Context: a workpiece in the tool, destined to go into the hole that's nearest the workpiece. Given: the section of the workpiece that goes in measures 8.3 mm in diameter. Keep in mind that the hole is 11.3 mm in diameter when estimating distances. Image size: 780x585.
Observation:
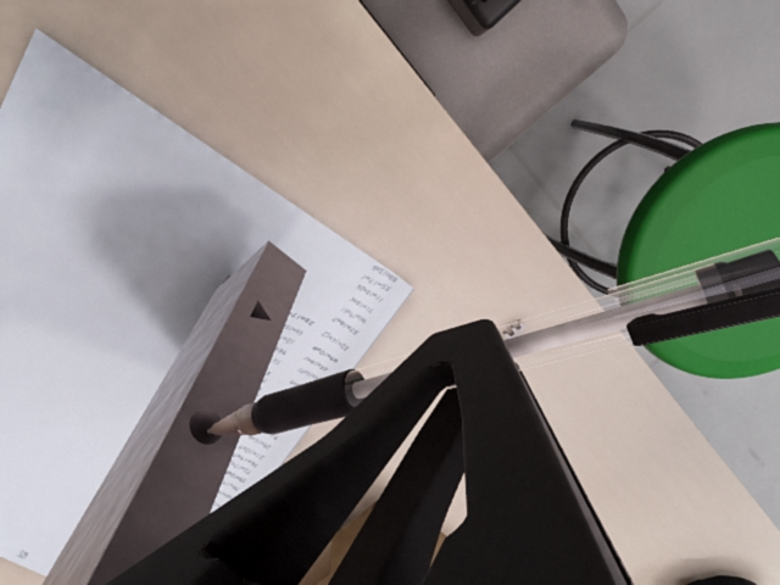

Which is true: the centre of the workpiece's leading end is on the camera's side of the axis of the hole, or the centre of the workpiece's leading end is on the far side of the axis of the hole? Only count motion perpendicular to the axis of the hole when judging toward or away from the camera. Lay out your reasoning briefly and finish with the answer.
Leading end at (208, 431), hole at (206, 426)
Gap along the axis ≈ 10.0 mm
Pushed straight in, it lands at (190, 443)
Its miss has a component of 22.8 px towards the camera
Scale that way ≈ 3.04 px/mm
Offset = 22.8 / 3.04 = 7.5 mm
Answer: camera's side

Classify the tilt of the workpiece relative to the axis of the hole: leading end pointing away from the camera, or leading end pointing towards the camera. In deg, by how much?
towards, 3°

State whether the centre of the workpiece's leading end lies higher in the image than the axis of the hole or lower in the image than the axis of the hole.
lower

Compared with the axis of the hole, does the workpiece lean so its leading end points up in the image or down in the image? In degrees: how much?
up, 13°
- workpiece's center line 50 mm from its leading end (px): (346, 393)
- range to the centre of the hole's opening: 17.3 cm
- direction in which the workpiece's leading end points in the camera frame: [-0.83, 0.31, 0.47]
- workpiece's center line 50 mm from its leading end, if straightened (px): (317, 357)
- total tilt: 13°
